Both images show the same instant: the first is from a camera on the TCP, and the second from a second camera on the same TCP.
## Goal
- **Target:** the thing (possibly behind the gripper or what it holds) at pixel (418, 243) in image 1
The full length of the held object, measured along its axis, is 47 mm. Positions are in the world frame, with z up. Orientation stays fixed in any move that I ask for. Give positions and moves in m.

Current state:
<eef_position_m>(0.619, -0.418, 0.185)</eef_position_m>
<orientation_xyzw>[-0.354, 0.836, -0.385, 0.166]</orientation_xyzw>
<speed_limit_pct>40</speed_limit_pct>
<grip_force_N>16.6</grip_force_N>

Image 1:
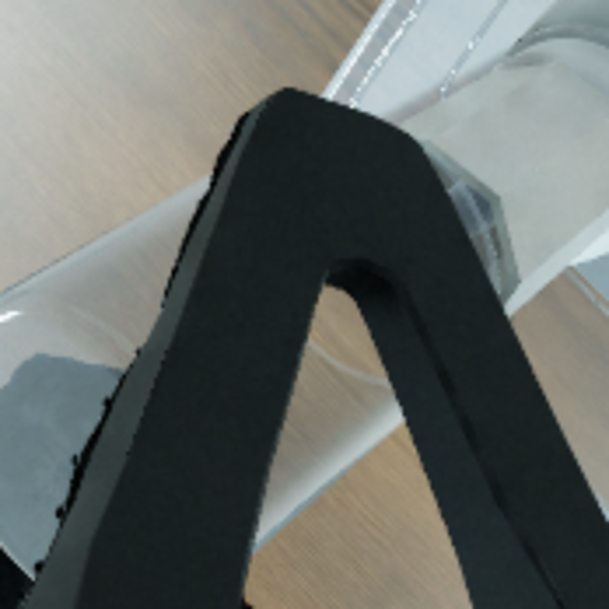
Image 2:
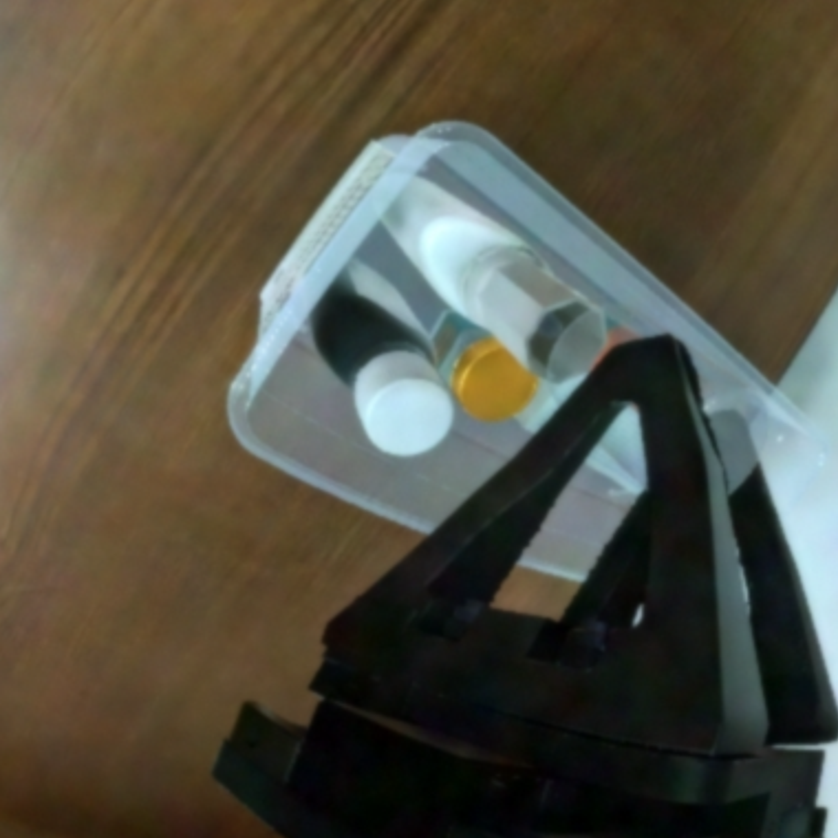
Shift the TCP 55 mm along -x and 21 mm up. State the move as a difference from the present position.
(-0.055, 0.000, 0.021)

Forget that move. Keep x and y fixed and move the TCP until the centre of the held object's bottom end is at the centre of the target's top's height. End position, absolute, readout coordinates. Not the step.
(0.619, -0.418, 0.173)
